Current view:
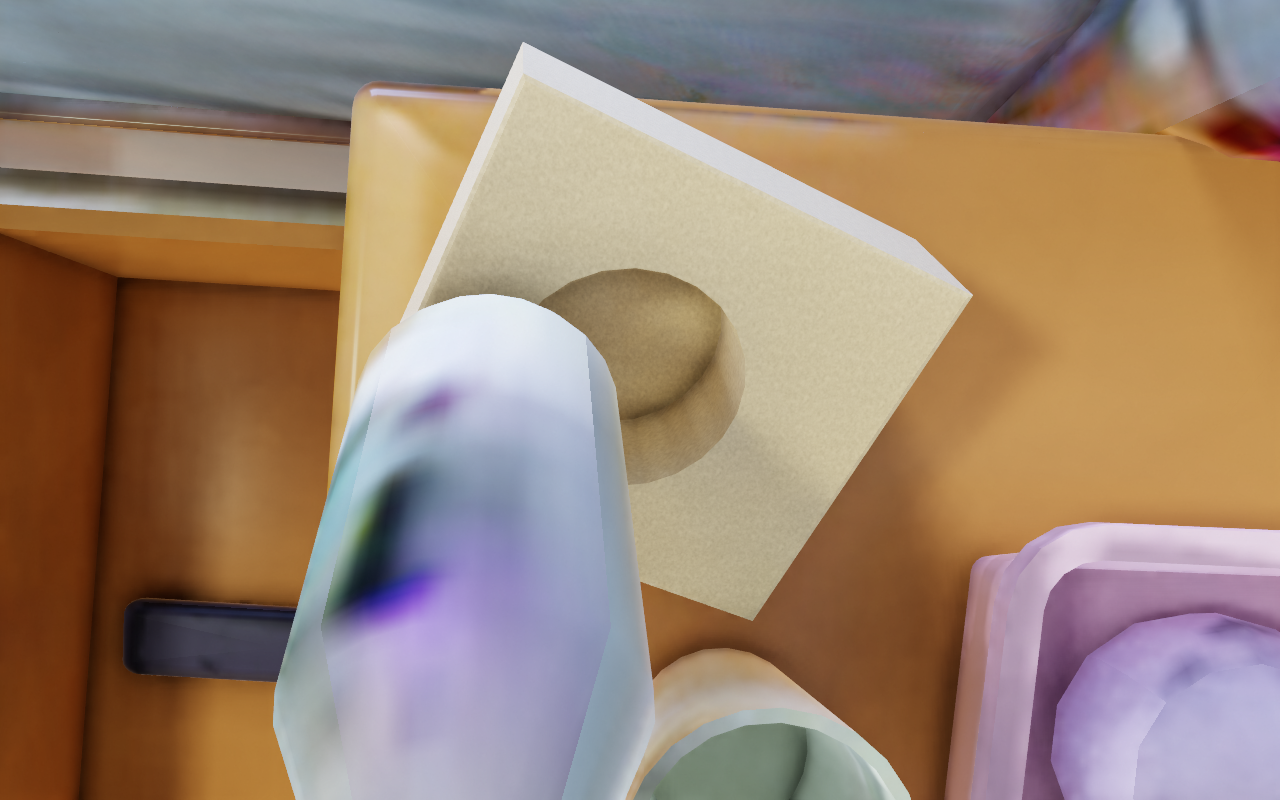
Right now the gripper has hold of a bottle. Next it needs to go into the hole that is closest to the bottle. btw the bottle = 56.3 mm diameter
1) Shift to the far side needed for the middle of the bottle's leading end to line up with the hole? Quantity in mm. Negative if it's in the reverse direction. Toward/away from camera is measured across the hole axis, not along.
9.8

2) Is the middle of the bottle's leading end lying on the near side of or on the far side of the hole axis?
near side

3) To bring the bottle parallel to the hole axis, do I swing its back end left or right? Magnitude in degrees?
right, 1°

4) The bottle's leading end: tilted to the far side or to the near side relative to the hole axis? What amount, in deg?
near side, 5°

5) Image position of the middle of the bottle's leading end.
(489, 394)

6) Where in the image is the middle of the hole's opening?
(626, 382)

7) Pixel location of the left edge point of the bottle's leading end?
(373, 401)

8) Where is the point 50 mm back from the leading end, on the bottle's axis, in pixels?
(480, 539)

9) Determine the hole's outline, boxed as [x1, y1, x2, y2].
[503, 268, 745, 486]

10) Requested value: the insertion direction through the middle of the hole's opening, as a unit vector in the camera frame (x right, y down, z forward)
[-0.10, -0.46, 0.88]

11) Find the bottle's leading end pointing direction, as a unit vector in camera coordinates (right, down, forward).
[-0.09, -0.54, 0.84]

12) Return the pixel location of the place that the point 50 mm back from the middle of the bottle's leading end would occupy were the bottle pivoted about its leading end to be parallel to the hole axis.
(482, 519)
